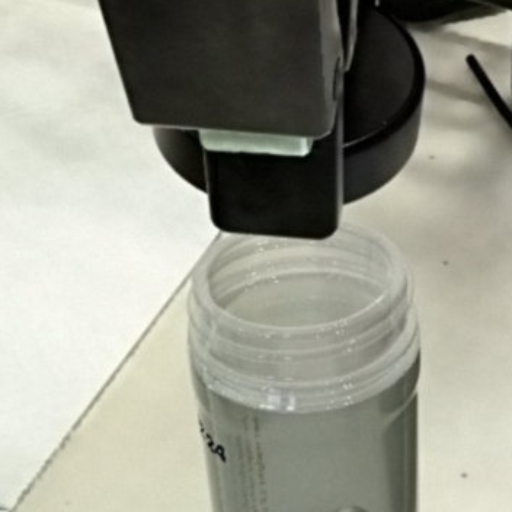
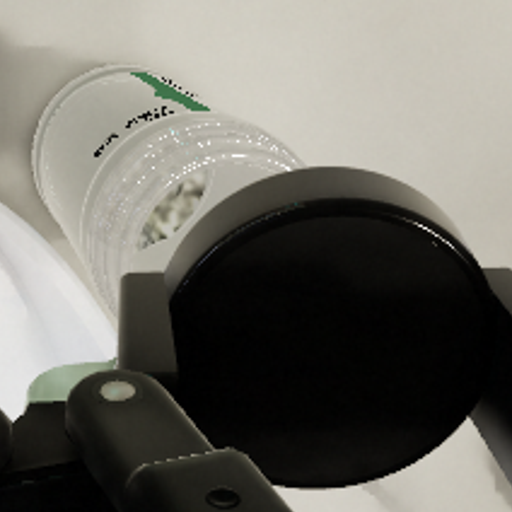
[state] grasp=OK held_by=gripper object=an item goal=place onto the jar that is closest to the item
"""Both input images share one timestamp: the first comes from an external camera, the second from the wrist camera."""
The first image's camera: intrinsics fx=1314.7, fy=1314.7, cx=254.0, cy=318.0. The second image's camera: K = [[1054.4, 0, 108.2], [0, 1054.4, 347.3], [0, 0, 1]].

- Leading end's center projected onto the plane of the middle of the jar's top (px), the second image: (250, 257)
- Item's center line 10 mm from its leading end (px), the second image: (324, 348)

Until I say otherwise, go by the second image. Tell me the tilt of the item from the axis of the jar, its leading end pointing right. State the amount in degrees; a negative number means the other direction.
13

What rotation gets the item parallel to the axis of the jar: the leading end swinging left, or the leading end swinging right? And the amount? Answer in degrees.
13° left
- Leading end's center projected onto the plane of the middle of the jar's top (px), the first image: (295, 259)
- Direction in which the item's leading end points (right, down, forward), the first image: [-0.02, 0.64, 0.77]
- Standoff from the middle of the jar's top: 32 mm
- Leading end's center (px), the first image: (285, 117)
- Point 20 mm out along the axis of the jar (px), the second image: (267, 300)

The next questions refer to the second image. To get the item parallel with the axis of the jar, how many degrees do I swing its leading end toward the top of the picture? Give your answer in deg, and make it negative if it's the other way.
-8

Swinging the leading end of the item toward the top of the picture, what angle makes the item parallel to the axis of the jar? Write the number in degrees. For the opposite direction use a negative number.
-8
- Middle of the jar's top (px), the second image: (231, 264)
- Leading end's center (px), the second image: (314, 316)
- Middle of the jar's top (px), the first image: (298, 269)

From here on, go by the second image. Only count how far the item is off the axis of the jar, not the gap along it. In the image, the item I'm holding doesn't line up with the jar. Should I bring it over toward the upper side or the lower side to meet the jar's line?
lower

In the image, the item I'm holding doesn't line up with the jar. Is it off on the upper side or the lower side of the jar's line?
upper
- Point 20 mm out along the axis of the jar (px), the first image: (291, 182)
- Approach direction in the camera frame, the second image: [-0.20, -0.37, 0.91]
